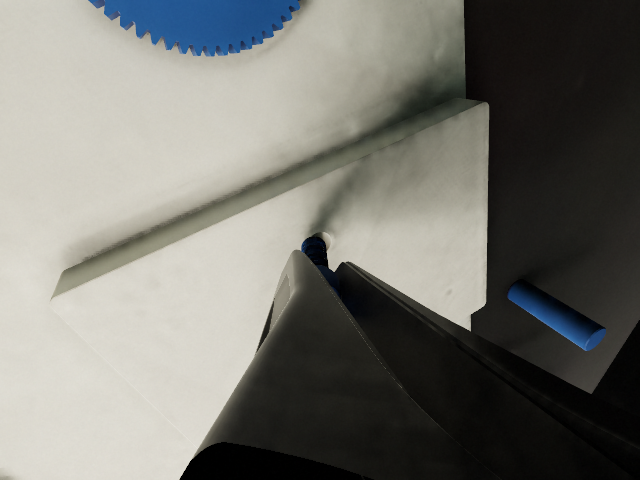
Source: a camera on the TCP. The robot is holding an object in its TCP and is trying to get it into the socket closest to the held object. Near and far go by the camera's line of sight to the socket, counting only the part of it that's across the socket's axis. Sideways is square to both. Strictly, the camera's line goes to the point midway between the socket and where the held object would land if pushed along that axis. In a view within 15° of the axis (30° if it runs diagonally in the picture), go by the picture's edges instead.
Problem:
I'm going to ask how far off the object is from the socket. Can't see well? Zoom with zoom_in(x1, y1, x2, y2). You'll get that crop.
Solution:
zoom_in(260, 180, 360, 280)
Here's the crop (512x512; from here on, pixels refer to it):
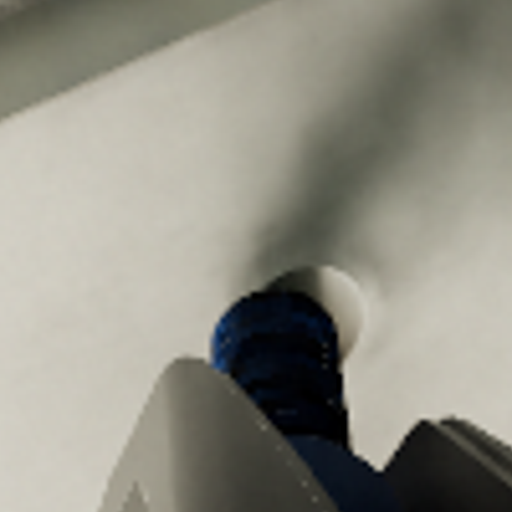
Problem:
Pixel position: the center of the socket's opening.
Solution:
[303, 328]
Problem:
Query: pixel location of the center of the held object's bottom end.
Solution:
[274, 340]
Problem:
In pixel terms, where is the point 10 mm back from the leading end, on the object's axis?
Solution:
[279, 425]
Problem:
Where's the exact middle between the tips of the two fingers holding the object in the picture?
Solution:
[280, 438]
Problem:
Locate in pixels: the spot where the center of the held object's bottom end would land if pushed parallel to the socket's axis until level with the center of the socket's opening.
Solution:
[252, 315]
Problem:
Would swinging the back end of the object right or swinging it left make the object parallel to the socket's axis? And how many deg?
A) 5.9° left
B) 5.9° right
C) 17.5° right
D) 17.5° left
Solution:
C
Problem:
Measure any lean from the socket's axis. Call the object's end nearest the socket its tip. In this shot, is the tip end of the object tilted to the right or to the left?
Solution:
It's tilted to the right.
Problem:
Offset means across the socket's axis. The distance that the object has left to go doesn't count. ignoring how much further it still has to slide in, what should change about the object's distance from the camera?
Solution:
make it farther
